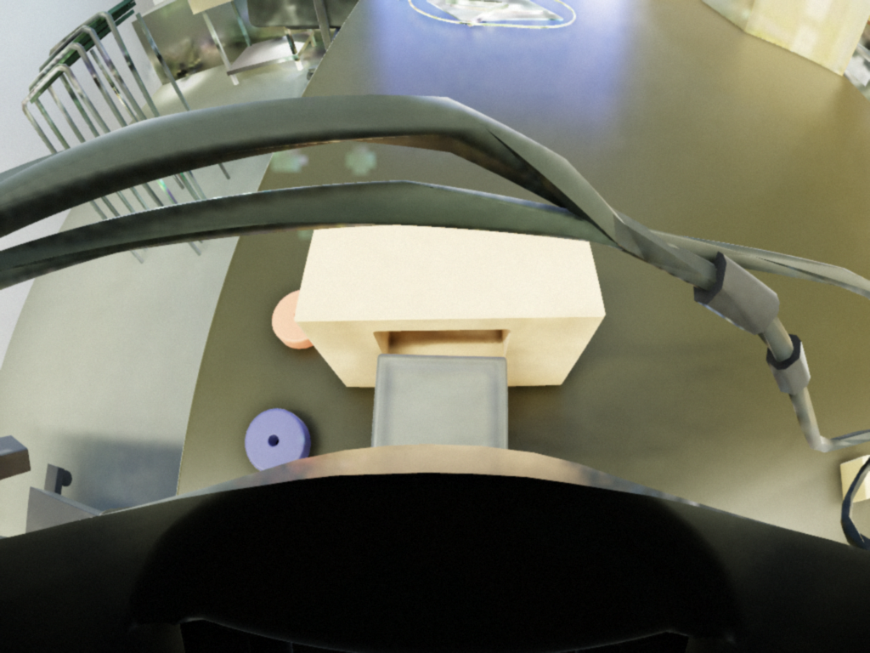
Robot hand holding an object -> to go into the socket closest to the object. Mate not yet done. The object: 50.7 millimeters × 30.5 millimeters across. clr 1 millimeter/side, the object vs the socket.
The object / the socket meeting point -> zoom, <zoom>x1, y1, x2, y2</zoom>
<zoom>300, 240, 560, 500</zoom>
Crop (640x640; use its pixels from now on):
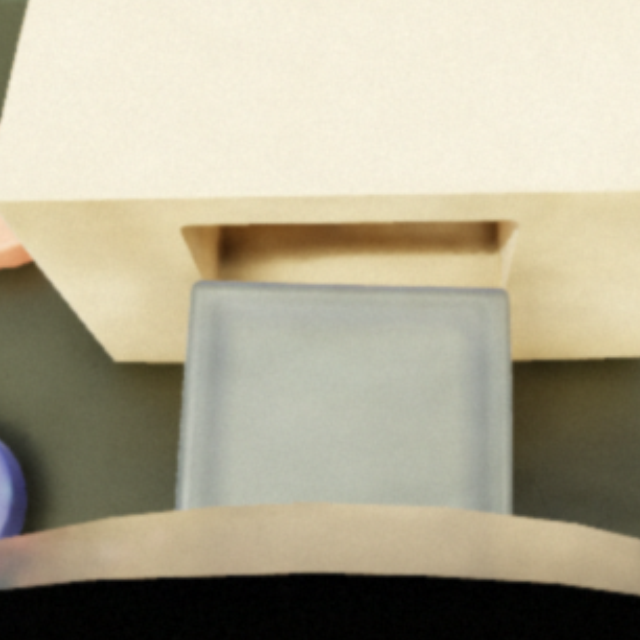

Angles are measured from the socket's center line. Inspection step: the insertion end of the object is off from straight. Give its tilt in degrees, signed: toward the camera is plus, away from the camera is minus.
6°

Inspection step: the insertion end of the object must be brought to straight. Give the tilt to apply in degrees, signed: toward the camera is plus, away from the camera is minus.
-6°

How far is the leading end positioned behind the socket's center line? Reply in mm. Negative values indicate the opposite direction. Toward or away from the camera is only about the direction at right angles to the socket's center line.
6.8

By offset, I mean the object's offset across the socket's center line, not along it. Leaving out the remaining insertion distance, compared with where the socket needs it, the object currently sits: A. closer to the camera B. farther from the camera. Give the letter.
B

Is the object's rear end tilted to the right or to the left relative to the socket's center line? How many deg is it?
left, 1°

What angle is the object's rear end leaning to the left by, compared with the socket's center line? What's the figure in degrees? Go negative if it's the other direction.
1

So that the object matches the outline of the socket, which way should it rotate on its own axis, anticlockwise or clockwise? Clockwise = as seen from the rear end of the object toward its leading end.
anticlockwise
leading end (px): [350, 307]
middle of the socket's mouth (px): [353, 266]
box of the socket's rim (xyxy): [177, 220, 521, 304]
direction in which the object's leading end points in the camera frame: [0.03, -0.93, 0.36]
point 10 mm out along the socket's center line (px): [352, 322]
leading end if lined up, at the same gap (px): [352, 292]
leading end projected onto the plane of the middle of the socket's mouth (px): [350, 282]
